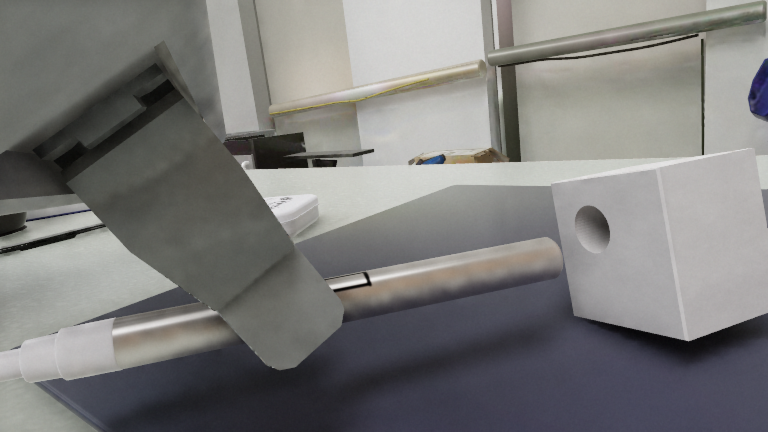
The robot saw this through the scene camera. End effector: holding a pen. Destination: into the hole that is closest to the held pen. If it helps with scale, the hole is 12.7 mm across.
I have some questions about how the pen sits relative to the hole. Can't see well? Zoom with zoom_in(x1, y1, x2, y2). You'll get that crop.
zoom_in(410, 120, 680, 390)
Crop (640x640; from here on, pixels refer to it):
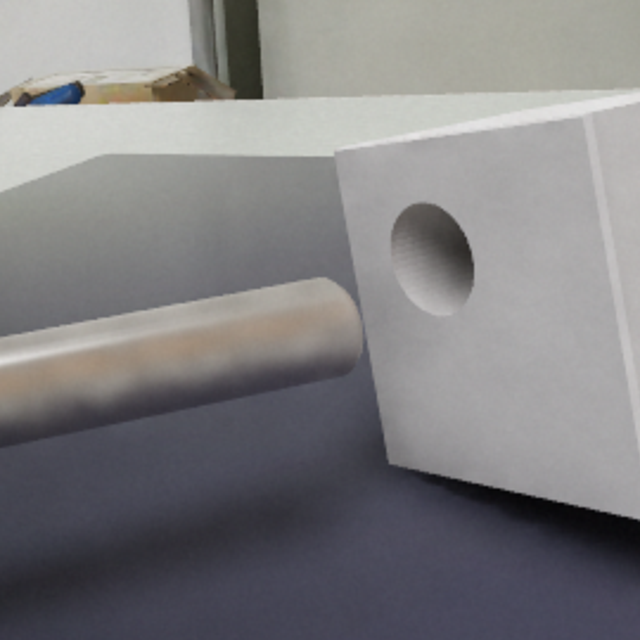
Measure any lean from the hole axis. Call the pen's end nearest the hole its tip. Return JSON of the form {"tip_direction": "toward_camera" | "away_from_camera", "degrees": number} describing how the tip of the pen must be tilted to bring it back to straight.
{"tip_direction": "away_from_camera", "degrees": 4}
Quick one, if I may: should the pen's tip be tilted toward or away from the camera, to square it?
Away
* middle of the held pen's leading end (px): (337, 325)
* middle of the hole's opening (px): (430, 259)
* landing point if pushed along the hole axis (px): (433, 300)
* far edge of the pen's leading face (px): (311, 331)
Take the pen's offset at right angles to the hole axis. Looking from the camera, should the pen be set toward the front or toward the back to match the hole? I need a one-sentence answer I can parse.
It should be set toward the front.
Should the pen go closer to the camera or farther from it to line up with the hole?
Closer
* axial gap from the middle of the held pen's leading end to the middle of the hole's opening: 13.0 mm
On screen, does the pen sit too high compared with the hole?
No
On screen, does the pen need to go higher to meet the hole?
Yes
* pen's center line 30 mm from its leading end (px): (80, 376)
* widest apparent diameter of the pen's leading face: 101 px
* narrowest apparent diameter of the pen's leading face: 55 px
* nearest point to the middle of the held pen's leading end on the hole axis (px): (334, 282)
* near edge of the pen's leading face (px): (365, 319)
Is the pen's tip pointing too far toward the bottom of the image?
Yes
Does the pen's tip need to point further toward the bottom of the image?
No
